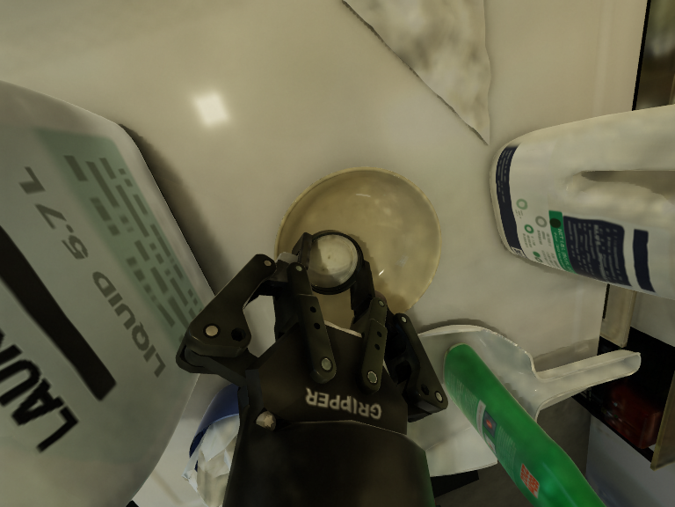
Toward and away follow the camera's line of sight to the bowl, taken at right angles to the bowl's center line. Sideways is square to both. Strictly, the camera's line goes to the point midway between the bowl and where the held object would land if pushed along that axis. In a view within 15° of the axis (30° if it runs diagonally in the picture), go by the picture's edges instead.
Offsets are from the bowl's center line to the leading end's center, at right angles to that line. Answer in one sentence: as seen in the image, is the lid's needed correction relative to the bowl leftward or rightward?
Its needed correction is rightward.
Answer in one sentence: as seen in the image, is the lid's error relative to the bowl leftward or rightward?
Its error is leftward.
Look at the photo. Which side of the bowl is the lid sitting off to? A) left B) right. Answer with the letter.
A
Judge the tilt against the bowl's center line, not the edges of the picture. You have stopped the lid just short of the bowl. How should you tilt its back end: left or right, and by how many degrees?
Left, 5°
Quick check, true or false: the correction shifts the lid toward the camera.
False
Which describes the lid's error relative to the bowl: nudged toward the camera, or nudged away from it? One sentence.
It's nudged toward the camera.
